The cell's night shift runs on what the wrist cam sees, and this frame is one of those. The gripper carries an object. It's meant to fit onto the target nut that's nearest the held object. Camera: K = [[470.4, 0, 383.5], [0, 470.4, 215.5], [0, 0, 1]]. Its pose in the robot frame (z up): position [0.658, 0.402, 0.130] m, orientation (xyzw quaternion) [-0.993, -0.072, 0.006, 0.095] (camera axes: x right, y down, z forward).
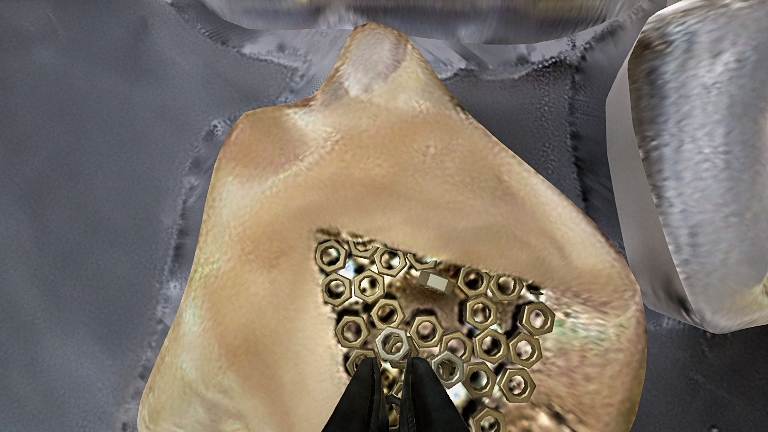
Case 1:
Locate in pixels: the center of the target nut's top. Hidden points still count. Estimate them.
(407, 399)

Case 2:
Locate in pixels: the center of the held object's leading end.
(391, 415)

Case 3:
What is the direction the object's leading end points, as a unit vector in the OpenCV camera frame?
[0.02, 0.32, 0.95]

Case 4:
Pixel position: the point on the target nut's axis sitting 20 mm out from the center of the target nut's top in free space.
(412, 418)

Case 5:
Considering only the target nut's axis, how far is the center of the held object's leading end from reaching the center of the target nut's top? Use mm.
Can't tell exactly when looking along the axis: roughly 11 to 25 mm. A look from the side would settle it.

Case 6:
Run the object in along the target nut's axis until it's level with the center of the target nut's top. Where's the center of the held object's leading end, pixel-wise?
(390, 401)

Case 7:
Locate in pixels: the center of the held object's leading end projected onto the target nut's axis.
(411, 412)

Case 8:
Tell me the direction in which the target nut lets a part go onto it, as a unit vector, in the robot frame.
[0.00, 0.00, -1.00]

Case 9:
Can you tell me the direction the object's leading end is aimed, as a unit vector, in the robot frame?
[0.04, -0.13, -0.99]

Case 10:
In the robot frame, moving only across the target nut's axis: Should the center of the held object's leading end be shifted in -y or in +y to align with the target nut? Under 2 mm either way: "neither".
neither

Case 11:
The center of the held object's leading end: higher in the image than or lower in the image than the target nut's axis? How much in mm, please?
Lower, 0.5 mm
